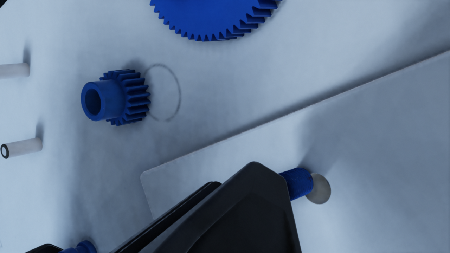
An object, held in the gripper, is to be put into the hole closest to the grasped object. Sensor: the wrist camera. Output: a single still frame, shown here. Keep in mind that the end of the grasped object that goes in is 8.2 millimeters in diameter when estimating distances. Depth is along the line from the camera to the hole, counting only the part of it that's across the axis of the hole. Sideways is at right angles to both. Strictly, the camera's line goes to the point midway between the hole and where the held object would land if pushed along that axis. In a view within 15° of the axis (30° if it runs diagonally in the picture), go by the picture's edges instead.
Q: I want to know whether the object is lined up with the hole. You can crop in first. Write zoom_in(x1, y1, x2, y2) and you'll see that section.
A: zoom_in(270, 140, 370, 240)
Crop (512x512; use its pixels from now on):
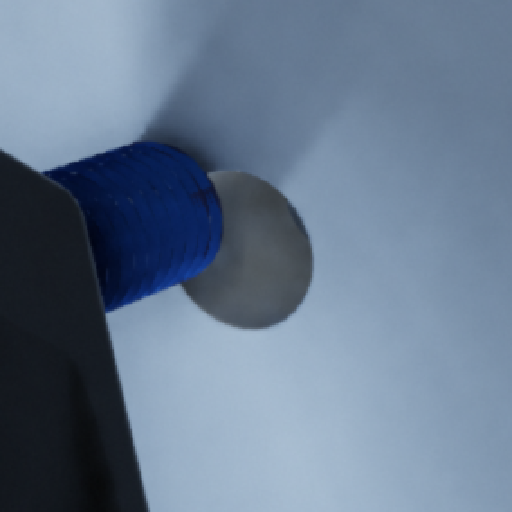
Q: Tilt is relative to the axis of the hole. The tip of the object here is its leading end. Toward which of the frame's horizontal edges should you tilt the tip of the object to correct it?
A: Toward the top edge
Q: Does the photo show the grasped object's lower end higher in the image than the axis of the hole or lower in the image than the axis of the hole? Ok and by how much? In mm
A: higher, 4 mm
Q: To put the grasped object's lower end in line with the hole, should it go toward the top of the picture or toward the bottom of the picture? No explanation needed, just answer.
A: down
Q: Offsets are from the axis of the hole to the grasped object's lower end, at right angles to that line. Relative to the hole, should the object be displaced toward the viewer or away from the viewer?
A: Toward the viewer
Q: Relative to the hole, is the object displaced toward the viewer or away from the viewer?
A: Away from the viewer
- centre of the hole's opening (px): [237, 250]
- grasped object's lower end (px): [161, 211]
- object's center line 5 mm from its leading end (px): [112, 228]
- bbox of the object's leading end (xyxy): [99, 139, 224, 283]
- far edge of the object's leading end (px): [107, 238]
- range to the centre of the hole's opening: 14.6 cm
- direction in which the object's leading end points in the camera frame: [0.65, -0.11, 0.75]
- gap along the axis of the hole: 2 mm
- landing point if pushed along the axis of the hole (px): [177, 203]
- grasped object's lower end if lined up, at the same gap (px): [221, 259]
